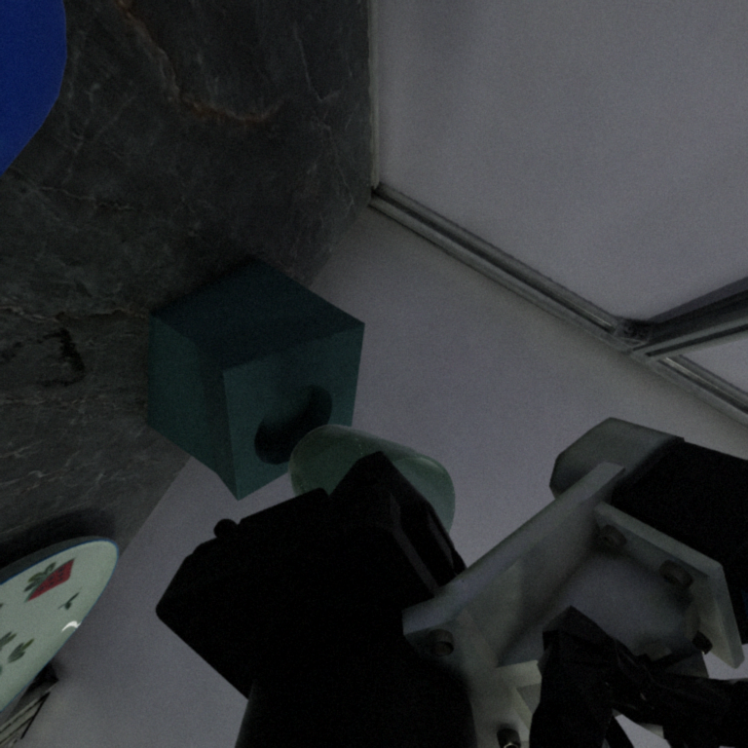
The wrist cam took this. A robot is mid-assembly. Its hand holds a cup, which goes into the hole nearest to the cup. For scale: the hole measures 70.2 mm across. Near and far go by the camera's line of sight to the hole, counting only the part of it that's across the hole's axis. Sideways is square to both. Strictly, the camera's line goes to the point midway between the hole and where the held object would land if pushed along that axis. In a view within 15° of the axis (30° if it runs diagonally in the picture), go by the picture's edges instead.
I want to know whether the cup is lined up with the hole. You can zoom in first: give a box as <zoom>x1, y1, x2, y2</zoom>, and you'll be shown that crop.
<zoom>220, 340, 420, 540</zoom>
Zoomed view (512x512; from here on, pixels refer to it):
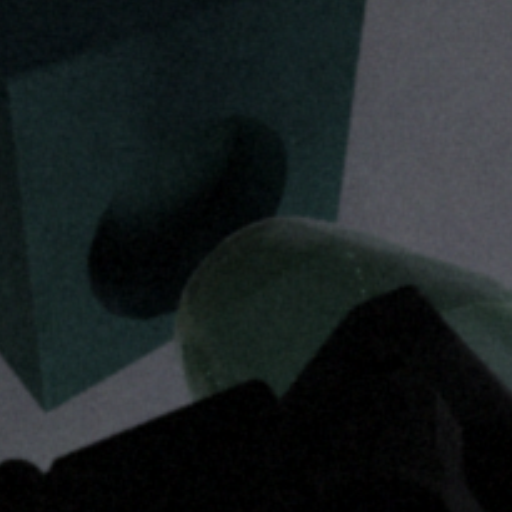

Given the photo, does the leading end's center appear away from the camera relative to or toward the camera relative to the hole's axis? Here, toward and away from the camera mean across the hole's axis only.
Away

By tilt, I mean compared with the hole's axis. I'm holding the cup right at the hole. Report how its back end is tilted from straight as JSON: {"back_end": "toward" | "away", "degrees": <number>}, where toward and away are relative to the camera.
{"back_end": "toward", "degrees": 26}

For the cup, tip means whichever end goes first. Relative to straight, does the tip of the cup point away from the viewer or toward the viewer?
away
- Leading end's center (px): (272, 313)
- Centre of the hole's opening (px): (195, 219)
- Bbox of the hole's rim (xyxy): [88, 115, 287, 318]
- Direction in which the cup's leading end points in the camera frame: [-0.53, -0.19, 0.83]
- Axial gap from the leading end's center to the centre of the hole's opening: 31 mm
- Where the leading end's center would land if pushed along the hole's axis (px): (207, 252)
